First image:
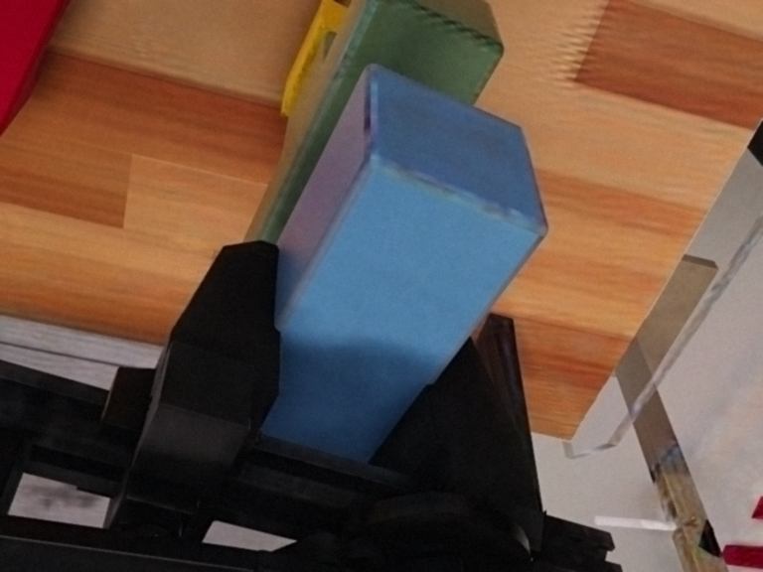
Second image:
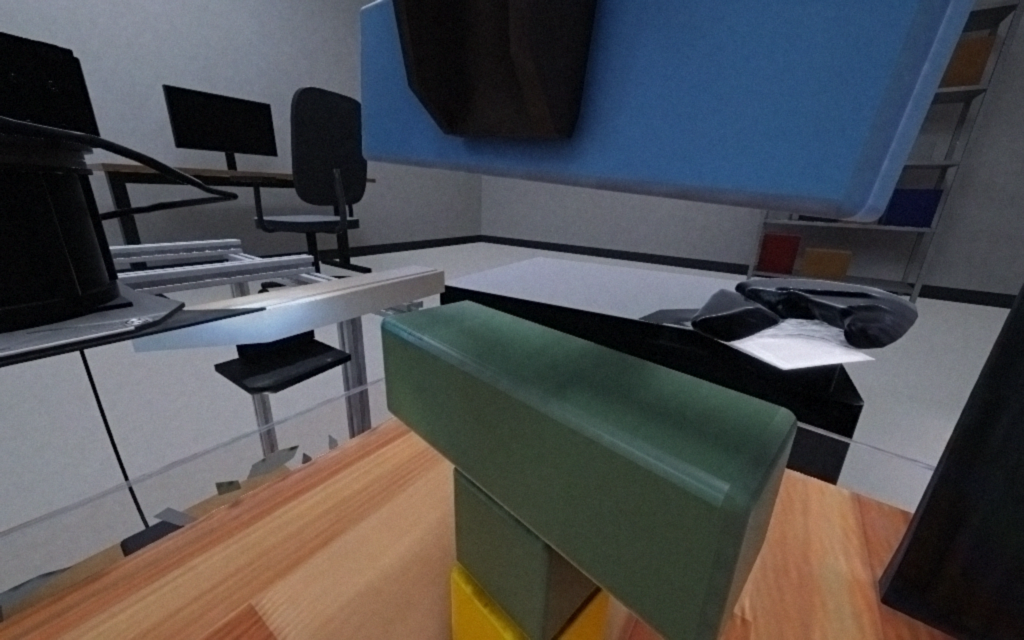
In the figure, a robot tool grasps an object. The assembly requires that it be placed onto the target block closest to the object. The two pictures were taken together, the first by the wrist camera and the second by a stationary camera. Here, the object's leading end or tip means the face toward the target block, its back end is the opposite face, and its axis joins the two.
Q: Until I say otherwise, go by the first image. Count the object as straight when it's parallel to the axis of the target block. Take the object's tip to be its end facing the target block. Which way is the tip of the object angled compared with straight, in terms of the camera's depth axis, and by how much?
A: Toward the camera, 5.1°
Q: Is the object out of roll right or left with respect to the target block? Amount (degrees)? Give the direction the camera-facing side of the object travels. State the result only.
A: 0.0°
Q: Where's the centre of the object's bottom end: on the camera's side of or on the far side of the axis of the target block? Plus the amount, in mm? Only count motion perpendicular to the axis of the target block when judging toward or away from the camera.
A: 0 mm
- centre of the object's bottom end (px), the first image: [339, 280]
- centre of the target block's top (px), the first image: [352, 192]
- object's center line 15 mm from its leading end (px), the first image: [337, 334]
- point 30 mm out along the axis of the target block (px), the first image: [350, 269]
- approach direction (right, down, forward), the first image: [-0.02, -0.59, 0.81]
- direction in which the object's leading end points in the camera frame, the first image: [-0.01, -0.66, 0.75]
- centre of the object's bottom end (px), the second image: [549, 183]
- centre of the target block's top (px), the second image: [540, 351]
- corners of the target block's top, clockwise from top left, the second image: [376, 316], [467, 297], [802, 408], [746, 504]
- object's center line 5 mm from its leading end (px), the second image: [553, 153]
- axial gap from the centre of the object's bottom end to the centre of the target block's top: 33 mm
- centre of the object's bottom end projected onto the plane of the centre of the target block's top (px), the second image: [539, 355]
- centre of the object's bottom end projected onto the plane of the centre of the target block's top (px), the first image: [343, 194]
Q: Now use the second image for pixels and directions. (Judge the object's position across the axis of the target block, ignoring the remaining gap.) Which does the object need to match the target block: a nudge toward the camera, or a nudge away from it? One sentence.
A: It needs a nudge away from the camera.
